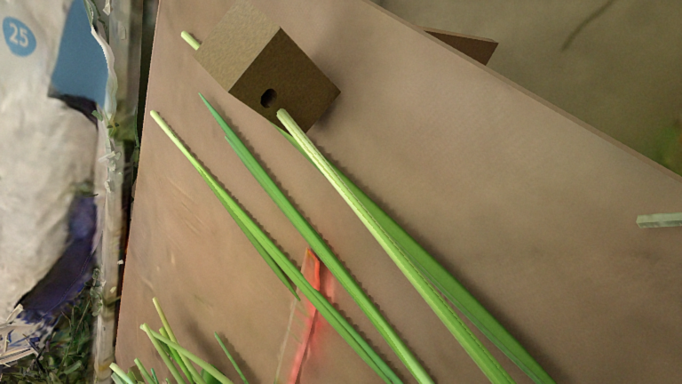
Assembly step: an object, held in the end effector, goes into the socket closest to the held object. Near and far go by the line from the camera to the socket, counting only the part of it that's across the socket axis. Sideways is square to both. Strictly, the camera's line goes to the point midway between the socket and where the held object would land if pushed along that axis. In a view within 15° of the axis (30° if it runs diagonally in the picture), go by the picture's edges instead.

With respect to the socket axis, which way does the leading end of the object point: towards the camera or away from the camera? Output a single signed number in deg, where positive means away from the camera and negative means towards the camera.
+11
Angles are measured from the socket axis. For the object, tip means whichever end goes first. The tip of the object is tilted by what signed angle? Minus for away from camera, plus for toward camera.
-11°
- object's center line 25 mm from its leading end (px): (307, 145)
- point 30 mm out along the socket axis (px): (313, 141)
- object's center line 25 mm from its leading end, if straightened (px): (316, 147)
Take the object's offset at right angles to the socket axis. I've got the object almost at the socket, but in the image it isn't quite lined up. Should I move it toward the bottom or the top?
top
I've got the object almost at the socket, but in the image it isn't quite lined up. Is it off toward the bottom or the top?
bottom
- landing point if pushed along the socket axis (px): (279, 111)
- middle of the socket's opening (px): (268, 98)
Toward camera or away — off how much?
9 mm away from the camera.
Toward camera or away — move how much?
9 mm toward the camera.
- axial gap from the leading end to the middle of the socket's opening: 1 mm
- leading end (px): (280, 112)
